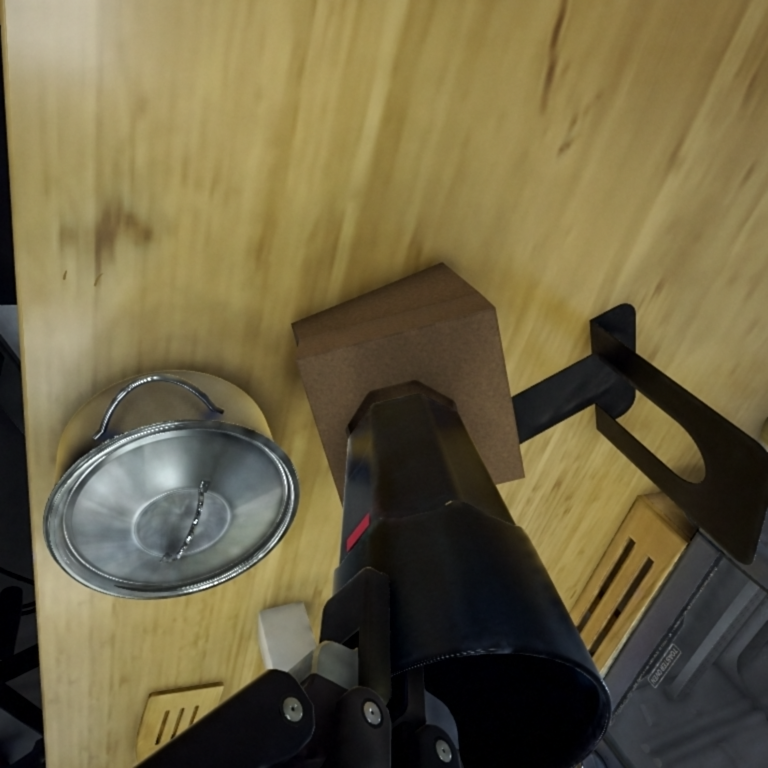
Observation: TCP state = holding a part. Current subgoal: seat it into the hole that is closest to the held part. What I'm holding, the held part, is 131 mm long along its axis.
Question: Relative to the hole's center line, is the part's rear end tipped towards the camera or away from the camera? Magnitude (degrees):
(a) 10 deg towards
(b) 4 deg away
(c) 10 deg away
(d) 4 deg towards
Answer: c
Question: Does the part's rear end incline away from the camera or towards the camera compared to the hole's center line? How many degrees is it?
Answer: 10 deg away
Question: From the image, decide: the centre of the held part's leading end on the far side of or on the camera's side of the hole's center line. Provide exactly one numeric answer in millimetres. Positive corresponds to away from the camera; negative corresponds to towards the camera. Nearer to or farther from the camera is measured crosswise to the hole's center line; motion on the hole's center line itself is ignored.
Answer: -11.3
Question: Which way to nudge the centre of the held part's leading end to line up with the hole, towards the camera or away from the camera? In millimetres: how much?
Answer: 11.3 mm away
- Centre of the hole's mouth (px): [405, 436]
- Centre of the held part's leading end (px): [407, 441]
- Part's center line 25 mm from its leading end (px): [414, 477]
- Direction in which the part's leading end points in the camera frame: [-0.09, -0.51, 0.85]
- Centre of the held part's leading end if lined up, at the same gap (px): [411, 462]
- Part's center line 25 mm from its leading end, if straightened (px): [413, 468]
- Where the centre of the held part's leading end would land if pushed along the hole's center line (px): [401, 416]
